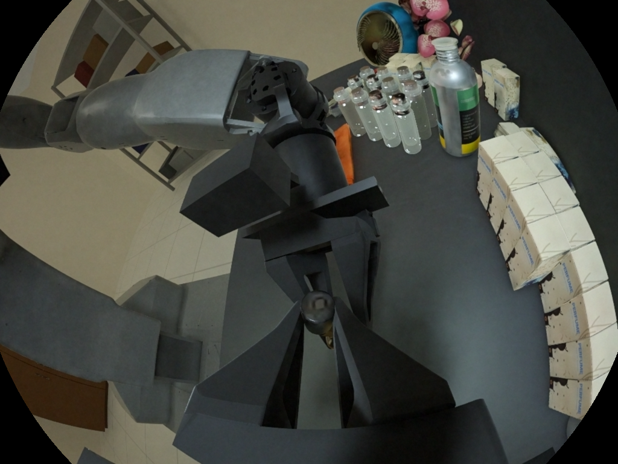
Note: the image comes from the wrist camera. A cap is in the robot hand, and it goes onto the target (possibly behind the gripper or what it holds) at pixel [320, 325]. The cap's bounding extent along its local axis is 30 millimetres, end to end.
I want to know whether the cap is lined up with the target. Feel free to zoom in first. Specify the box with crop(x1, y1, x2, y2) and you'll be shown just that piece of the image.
crop(250, 270, 350, 370)
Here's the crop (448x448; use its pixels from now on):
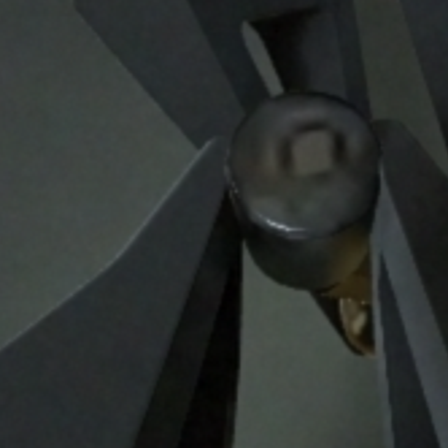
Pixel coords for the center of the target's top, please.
(317, 249)
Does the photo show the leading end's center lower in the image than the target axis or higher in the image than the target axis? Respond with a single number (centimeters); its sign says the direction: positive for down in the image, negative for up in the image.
-0.19
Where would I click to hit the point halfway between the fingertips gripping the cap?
(304, 171)
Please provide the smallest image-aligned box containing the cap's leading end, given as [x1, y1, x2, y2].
[244, 170, 371, 292]
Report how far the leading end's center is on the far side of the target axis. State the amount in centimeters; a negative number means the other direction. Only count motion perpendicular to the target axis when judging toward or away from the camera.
-0.04
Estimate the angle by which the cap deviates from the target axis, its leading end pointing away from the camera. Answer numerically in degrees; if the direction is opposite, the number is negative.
24
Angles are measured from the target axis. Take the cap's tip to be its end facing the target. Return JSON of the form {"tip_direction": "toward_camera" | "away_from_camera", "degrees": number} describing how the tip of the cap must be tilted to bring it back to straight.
{"tip_direction": "toward_camera", "degrees": 24}
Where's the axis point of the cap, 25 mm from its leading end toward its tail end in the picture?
(305, 173)
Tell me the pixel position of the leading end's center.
(307, 230)
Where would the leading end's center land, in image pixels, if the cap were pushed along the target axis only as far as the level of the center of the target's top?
(324, 236)
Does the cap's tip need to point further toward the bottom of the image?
No
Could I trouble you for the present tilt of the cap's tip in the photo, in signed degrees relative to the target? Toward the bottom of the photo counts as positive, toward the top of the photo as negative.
+12°
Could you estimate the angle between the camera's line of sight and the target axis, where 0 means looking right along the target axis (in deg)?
28°
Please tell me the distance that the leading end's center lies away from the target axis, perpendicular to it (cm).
0.20 cm
